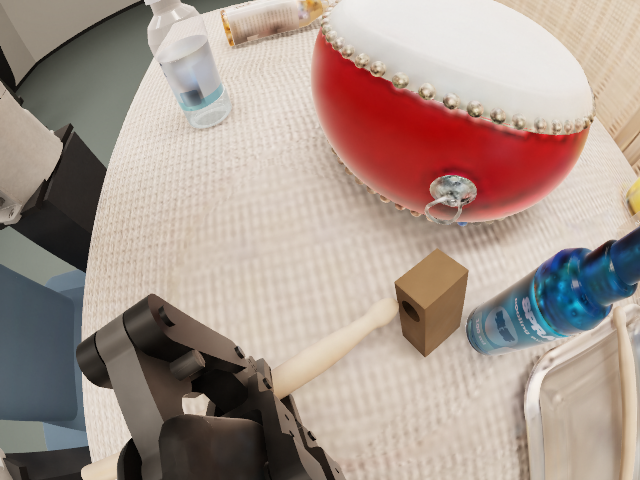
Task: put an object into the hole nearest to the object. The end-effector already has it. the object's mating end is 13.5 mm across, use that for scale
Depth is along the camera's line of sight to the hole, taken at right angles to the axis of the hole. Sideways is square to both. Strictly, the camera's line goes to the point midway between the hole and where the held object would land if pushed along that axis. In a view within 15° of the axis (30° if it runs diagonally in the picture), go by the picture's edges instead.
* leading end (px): [396, 301]
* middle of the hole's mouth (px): [410, 311]
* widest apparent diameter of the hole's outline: 26 px
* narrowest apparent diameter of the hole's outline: 8 px
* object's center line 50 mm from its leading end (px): [320, 356]
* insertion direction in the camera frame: [0.82, -0.53, 0.21]
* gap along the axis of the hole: 0.25 cm
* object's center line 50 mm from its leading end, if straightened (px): [320, 356]
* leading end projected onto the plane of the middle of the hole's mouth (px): [399, 299]
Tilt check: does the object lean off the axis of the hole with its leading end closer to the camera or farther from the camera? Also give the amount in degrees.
farther, 1°
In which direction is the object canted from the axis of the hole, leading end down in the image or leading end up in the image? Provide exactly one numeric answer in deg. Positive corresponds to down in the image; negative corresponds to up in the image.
0
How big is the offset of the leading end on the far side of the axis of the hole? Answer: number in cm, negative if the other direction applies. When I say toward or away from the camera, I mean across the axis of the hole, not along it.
+0.16
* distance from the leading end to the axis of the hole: 0.93 cm
